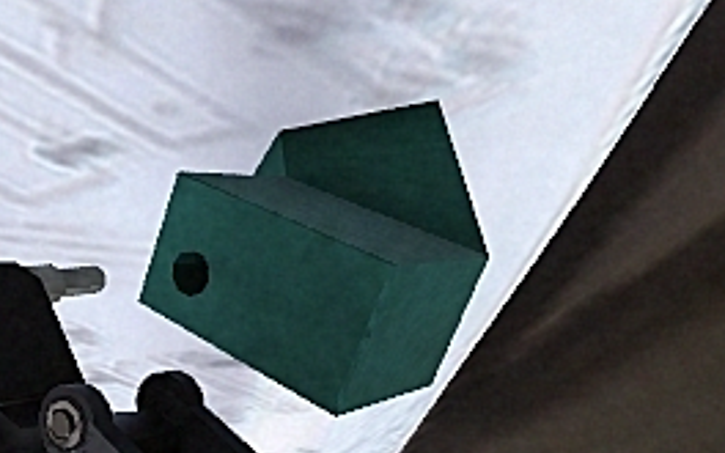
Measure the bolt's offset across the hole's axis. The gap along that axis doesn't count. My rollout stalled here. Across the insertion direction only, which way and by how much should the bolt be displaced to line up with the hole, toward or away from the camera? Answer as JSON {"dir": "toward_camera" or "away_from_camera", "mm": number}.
{"dir": "toward_camera", "mm": 5.1}
